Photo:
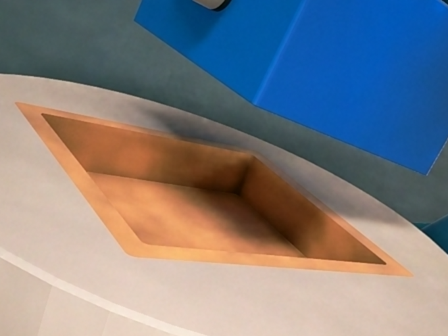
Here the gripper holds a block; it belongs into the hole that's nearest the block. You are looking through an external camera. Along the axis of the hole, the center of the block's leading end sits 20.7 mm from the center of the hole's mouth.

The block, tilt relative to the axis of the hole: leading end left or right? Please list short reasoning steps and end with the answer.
Leading end at [280, 98]
20 mm back along its center line: [315, 26]
If it were straight, that would be at [309, 23]
The difference has a component of 7.4 px right
At about 3.96 px/mm, that's 7.4 / 3.96 = 1.9 mm
Its rear end leans asin(1.9 / 20) = 5° that way, so its leading end points left
Answer: left

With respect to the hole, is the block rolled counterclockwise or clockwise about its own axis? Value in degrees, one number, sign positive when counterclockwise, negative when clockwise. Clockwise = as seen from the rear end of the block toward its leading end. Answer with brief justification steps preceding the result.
Across its leading end, its midline runs from [184, 57] to [355, 131]
Matched to the hole, that would run from [183, 56] to [357, 132]
So it's rolled about 1° counterclockwise
Answer: 1

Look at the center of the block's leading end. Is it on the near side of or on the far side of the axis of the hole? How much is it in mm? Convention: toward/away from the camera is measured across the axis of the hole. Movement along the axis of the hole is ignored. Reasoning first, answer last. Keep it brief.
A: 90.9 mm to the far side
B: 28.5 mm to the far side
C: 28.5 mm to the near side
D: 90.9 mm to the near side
Leading end at [280, 98], hole at [212, 187]
Gap along the axis ≈ 20.7 mm
Pushed straight in, it lands at [252, 169]
Its miss has a component of 31.3 px to the far side
Scale that way ≈ 1.1 px/mm
Offset = 31.3 / 1.1 = 28.5 mm
Answer: B

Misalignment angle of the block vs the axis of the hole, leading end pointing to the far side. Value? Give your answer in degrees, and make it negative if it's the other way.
-4
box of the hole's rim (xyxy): [39, 112, 388, 265]
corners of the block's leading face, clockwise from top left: [131, 19], [296, 93], [428, 177], [253, 105]
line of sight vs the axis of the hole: 72 degrees
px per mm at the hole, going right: 4.3
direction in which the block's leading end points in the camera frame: [-0.45, 0.85, 0.28]
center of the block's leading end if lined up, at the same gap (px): [242, 104]
